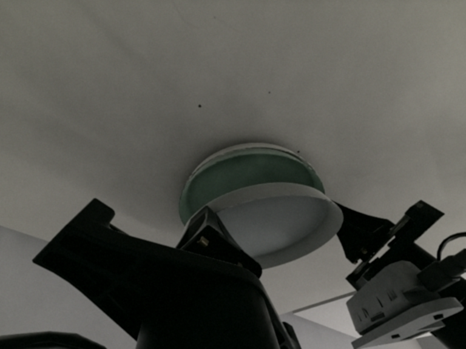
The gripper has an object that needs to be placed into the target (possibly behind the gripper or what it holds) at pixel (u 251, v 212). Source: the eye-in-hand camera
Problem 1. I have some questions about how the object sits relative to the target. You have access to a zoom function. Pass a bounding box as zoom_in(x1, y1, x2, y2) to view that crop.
zoom_in(160, 20, 420, 280)
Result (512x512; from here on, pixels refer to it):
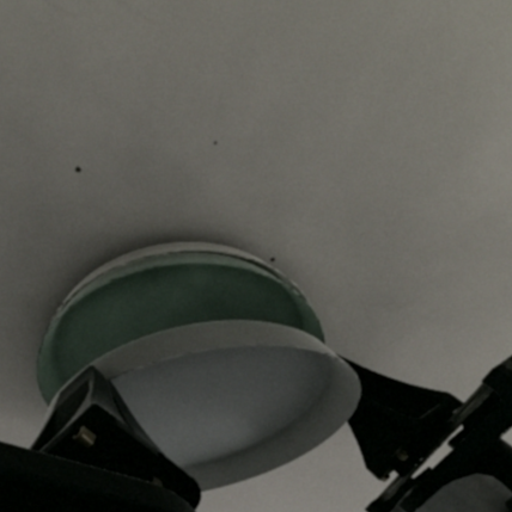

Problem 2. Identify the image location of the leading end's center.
(190, 408)

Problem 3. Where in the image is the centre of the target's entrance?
(179, 378)

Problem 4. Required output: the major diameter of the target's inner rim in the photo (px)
283 px

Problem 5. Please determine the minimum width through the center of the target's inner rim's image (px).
185 px

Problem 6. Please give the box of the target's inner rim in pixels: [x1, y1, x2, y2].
[39, 263, 320, 451]

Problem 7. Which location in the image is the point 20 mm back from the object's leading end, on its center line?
(198, 439)

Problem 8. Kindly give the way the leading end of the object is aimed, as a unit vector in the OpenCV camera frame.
[-0.15, -0.72, 0.68]

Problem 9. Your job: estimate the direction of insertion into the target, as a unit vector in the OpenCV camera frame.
[-0.06, -0.64, 0.77]

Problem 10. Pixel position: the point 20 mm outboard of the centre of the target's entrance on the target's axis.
(184, 404)

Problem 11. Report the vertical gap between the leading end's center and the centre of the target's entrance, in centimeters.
2.20 cm

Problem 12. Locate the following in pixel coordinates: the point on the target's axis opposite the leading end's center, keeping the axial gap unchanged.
(184, 406)

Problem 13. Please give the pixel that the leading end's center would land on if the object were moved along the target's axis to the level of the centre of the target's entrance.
(185, 380)

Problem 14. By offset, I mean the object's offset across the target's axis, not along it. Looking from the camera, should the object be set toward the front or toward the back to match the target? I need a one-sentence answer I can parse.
It should be set toward the front.

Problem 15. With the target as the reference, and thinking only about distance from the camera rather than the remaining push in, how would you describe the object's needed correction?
Closer to the camera

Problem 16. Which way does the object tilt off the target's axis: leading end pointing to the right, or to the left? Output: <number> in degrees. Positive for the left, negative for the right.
3.9

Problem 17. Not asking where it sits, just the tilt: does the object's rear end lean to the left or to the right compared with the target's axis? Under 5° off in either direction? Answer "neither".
neither

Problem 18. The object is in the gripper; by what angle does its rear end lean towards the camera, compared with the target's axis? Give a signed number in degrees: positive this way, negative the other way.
-8.0

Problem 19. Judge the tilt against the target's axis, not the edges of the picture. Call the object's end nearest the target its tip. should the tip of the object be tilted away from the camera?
yes
